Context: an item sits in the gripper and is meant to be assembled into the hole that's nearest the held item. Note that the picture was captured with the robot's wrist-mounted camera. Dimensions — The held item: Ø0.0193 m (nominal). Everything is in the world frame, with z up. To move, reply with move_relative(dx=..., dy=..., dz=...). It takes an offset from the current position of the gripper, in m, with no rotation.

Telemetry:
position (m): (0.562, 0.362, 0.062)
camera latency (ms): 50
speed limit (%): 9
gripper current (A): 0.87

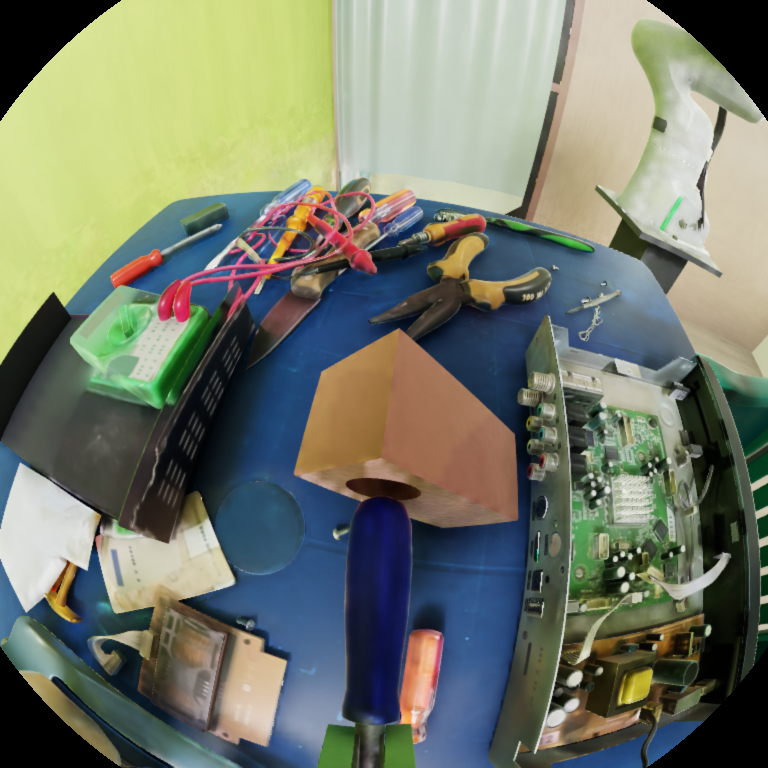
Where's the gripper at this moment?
(0.562, 0.362, 0.062)

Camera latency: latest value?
50 ms
